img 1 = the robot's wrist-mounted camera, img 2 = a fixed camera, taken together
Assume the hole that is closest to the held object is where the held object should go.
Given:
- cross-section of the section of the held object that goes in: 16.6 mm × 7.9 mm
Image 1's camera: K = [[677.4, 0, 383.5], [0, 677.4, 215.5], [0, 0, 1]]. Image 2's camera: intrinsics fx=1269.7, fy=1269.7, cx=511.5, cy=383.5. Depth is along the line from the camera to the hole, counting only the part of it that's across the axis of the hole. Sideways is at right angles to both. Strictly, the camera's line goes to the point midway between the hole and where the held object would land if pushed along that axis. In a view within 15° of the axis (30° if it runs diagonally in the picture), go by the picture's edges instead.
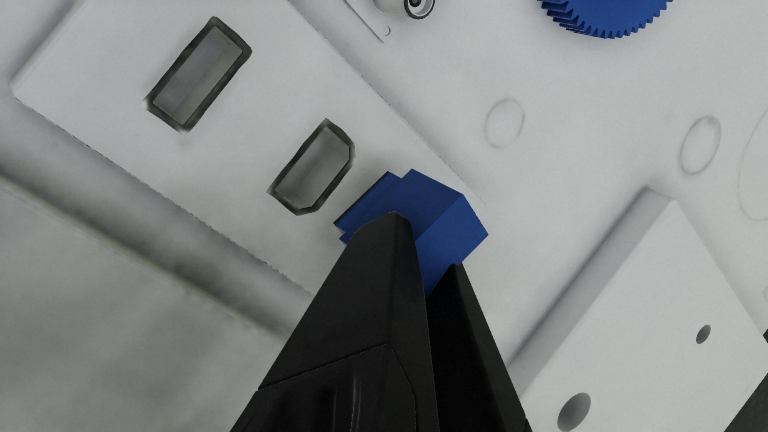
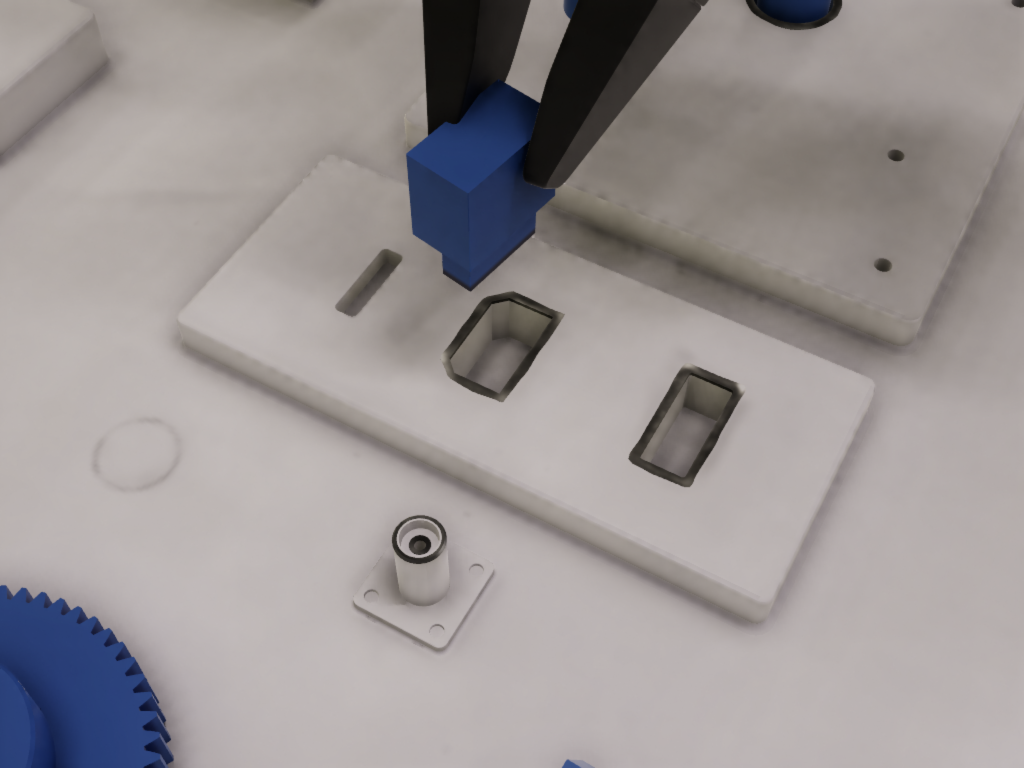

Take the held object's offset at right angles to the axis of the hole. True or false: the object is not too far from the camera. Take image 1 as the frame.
False
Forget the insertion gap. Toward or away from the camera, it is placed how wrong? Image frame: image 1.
Too far away from the camera
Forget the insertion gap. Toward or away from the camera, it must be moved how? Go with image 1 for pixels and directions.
Toward the camera
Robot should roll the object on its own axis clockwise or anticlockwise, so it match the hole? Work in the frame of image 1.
anticlockwise
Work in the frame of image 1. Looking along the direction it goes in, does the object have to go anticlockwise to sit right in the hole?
Yes
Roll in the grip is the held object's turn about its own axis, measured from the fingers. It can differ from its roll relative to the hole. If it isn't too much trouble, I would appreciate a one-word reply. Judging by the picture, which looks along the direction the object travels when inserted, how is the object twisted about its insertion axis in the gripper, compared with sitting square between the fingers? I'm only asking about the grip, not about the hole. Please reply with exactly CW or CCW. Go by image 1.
CW
